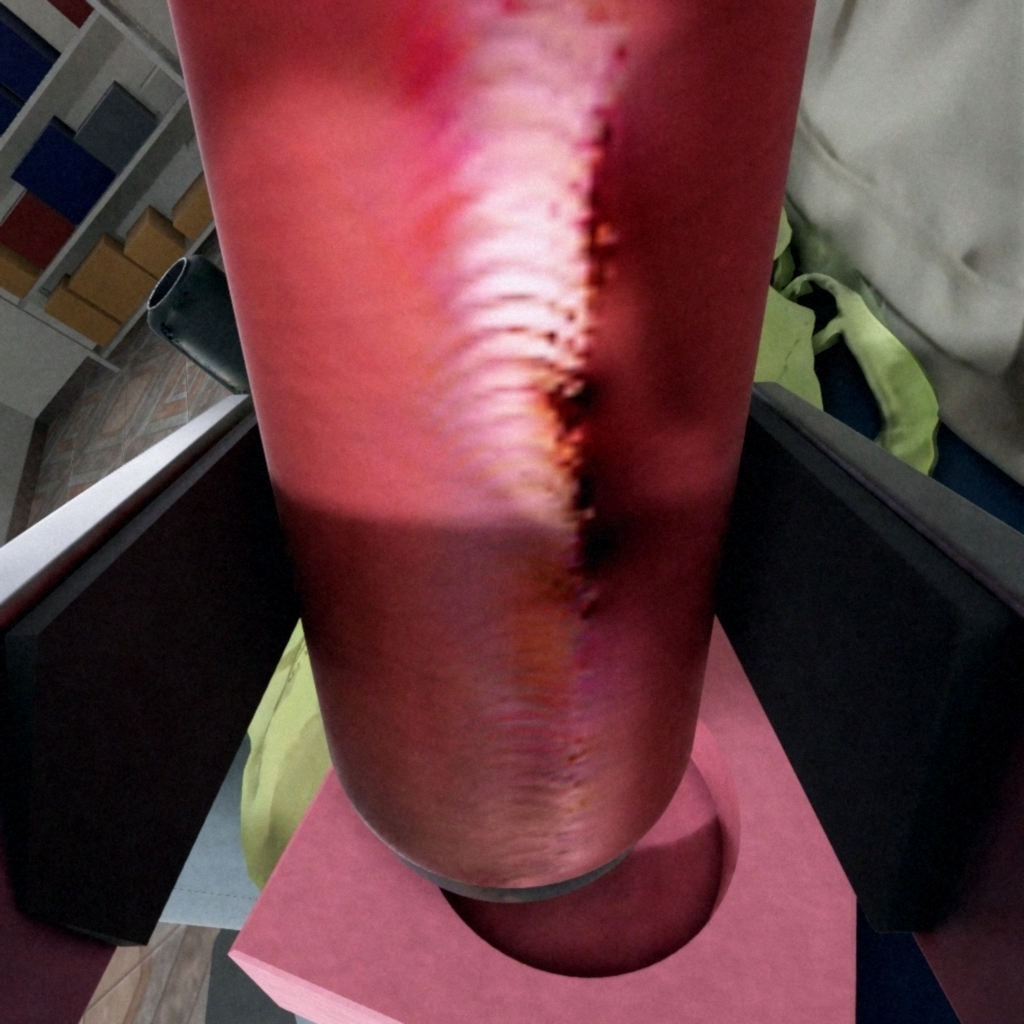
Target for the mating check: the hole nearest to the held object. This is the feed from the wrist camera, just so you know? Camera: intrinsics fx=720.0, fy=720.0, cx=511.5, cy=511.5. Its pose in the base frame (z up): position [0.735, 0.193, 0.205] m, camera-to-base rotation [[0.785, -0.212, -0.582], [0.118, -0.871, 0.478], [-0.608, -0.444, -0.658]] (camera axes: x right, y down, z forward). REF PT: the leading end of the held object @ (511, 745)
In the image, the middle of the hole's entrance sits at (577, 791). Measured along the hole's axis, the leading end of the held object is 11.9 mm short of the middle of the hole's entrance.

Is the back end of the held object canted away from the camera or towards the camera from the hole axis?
away
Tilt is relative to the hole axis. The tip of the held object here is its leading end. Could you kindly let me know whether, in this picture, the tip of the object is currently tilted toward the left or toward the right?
The tip is tilted toward the right.
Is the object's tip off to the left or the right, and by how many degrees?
The right, 2°
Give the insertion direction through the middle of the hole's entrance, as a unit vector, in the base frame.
[-0.57, -0.28, -0.77]
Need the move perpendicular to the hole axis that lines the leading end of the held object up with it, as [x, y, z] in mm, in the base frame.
[10.0, -1.3, -7.0]
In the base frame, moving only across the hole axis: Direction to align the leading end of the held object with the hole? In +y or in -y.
-y
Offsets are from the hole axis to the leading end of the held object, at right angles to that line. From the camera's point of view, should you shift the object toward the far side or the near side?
The near side
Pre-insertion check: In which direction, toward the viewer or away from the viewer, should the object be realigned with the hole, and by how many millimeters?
Toward the viewer, 1.2 mm
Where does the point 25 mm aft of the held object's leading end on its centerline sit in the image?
(509, 651)
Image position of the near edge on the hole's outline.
(565, 976)
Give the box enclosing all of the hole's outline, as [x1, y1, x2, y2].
[418, 656, 740, 978]
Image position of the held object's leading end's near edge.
(488, 902)
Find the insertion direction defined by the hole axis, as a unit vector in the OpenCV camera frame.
[-0.01, 0.70, 0.71]
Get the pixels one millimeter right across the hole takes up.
5.6
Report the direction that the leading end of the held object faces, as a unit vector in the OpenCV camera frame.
[0.01, 0.77, 0.64]
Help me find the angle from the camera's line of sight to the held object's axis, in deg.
32
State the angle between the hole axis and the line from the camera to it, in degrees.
24
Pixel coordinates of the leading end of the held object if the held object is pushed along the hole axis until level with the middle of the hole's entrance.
(511, 776)
